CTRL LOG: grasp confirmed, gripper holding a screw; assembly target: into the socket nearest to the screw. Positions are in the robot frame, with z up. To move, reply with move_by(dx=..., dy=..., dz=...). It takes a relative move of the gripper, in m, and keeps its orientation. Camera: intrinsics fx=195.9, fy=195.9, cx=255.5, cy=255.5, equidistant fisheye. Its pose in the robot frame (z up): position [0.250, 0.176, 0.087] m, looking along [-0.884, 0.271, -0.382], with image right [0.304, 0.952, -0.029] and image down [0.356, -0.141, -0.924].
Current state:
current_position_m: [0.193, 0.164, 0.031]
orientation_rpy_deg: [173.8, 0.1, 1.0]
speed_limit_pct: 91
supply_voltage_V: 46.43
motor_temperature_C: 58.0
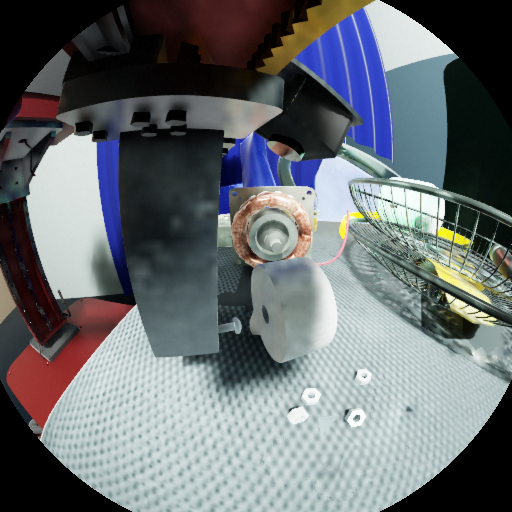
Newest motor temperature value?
58.0 C

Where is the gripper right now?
[0.193, 0.164, 0.031]
